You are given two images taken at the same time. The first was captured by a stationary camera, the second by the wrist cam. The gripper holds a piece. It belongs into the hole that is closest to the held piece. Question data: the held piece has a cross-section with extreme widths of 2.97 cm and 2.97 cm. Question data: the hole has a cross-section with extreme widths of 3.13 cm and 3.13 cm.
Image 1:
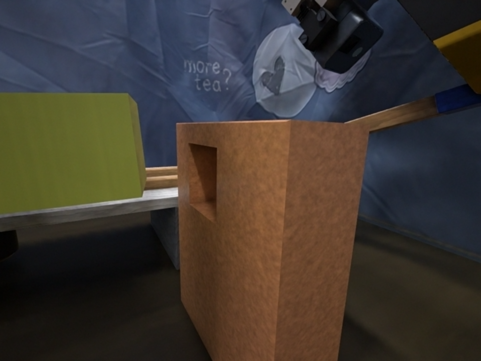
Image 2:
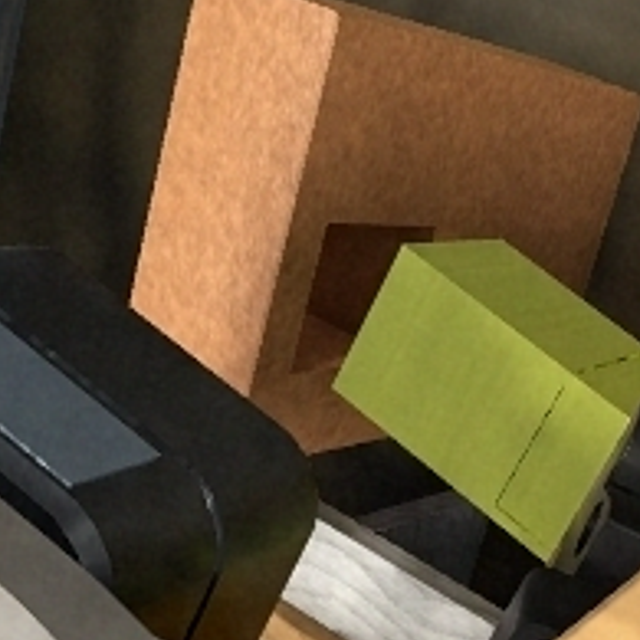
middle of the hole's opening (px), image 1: (201, 180)
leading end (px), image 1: (139, 144)
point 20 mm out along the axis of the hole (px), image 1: (154, 184)
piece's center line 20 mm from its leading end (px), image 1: (71, 148)
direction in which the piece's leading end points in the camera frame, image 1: [0.95, -0.11, 0.30]
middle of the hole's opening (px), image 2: (366, 296)
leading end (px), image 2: (420, 309)
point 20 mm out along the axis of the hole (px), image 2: (440, 333)
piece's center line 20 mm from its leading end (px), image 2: (501, 373)
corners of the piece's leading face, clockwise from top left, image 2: (402, 243), (501, 238), (435, 364), (331, 387)
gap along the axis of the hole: 26.3 mm
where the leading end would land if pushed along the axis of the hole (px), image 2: (315, 258)
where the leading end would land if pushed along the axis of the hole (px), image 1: (209, 144)
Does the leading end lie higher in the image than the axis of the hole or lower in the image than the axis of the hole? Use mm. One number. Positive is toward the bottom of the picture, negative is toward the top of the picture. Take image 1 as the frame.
-15.1
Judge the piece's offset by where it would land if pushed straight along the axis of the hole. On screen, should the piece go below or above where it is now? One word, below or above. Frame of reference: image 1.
below
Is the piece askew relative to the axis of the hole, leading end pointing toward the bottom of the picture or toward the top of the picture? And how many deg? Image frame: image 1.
2 degrees up
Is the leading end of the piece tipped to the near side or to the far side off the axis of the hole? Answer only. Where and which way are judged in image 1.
near side
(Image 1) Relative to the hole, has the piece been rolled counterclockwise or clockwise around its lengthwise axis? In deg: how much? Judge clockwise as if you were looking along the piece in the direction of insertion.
1 degree counterclockwise
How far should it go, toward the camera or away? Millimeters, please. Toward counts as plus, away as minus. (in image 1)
-11.0 mm
